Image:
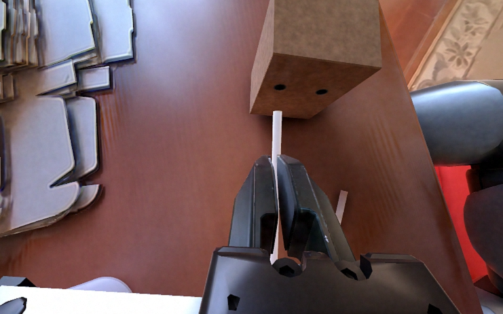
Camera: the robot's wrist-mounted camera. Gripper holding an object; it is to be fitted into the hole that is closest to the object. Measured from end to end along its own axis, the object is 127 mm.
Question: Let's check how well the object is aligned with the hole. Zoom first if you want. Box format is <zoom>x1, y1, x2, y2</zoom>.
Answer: <zoom>220, 80, 320, 180</zoom>
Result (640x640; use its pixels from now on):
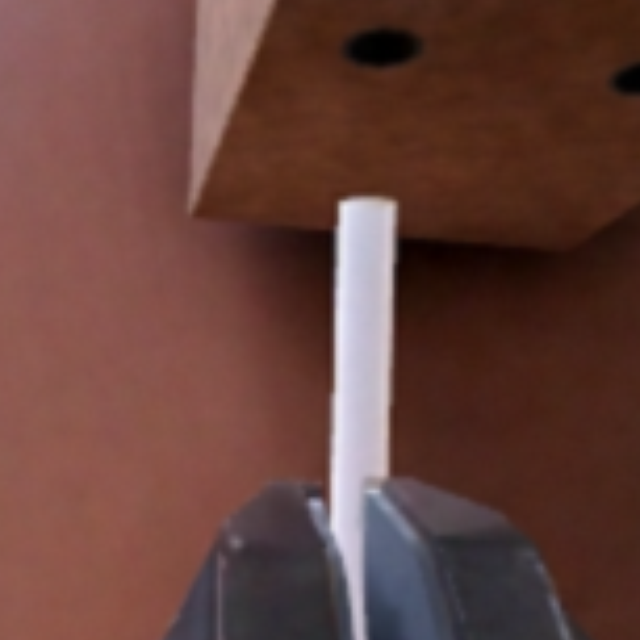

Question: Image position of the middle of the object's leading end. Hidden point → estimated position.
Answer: [367, 203]

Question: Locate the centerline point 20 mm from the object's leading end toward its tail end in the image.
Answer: [361, 419]

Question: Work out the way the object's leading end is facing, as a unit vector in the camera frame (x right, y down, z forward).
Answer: [0.01, -1.00, -0.09]

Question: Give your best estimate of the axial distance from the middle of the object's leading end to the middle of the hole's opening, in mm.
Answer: 13

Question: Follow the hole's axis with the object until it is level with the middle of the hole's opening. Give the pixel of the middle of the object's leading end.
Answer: [369, 74]

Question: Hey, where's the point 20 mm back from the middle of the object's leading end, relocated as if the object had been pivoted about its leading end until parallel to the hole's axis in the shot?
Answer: [363, 415]

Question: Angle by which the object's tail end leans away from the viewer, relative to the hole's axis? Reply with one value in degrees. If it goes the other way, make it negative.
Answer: 12

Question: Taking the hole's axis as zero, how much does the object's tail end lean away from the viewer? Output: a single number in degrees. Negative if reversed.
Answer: 12

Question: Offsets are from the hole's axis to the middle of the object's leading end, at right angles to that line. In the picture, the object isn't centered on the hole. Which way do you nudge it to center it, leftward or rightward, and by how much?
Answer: Rightward, 1 mm

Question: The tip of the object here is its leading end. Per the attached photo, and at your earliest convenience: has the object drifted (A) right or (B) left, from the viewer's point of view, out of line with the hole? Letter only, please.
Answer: B

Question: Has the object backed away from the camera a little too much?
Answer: Yes

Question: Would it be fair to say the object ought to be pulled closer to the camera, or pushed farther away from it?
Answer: pulled
